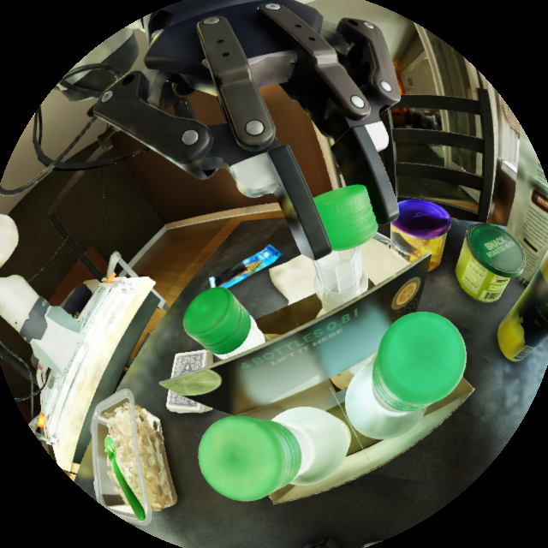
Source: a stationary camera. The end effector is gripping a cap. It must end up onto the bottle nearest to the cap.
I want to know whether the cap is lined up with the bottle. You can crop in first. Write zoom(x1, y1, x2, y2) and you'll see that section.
zoom(280, 160, 410, 290)
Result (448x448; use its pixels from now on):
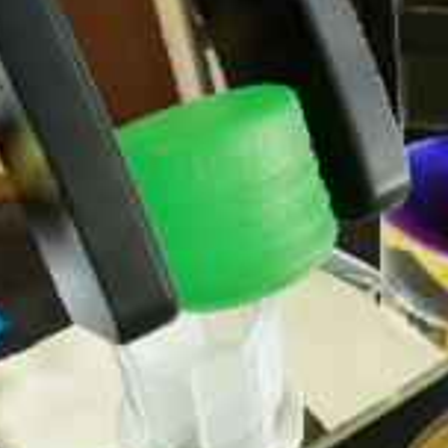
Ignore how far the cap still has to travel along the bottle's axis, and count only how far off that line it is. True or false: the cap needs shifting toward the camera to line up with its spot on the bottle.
True
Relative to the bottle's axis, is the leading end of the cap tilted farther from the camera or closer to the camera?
Closer
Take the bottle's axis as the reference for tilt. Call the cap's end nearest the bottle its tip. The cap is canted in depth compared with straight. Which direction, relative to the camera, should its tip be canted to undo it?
Away from the camera
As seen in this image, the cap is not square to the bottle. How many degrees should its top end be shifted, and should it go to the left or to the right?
6.8 degrees, to the right
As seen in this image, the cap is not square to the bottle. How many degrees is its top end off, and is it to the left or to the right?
6.8 degrees, to the left
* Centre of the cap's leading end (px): (233, 265)
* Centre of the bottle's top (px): (189, 314)
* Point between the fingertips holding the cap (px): (232, 255)
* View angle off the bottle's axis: 50.2°
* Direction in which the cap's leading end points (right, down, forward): [0.41, 0.82, 0.39]
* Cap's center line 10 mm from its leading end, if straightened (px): (219, 190)
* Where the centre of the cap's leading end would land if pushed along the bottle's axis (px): (237, 290)
